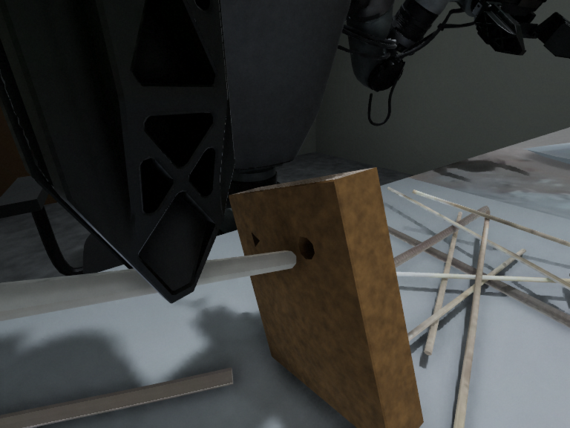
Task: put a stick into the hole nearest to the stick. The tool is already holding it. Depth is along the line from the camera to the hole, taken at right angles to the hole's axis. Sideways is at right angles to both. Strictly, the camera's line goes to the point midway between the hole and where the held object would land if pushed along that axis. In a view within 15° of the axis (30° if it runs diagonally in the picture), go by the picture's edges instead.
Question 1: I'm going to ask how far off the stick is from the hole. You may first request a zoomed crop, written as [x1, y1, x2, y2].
[200, 190, 340, 330]
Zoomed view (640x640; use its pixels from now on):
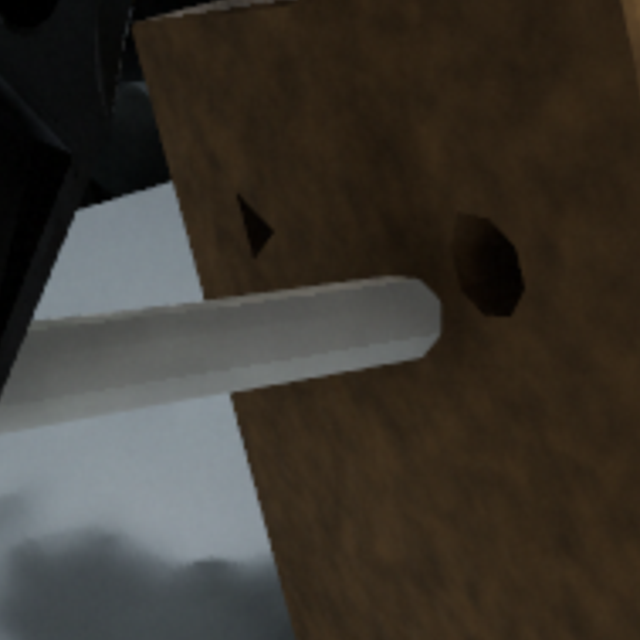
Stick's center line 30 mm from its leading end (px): x=93, y=362
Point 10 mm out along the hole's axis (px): x=373, y=317
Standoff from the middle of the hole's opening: 2 mm
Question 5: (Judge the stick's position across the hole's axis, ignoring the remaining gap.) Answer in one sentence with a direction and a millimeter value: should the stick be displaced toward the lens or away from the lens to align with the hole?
It should be displaced 10 mm toward the lens.
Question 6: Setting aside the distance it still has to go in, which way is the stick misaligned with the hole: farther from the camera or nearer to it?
Farther
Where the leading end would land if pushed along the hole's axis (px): x=426, y=309
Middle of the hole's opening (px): x=485, y=267
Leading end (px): x=407, y=318
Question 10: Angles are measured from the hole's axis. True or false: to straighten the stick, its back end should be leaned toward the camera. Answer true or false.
false
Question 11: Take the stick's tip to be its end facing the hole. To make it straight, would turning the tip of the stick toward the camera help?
Yes
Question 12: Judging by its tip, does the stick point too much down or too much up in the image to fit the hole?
down
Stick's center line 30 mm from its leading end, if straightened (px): x=41, y=485
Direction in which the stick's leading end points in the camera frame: [0.63, 0.04, 0.77]
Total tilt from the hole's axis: 25 degrees
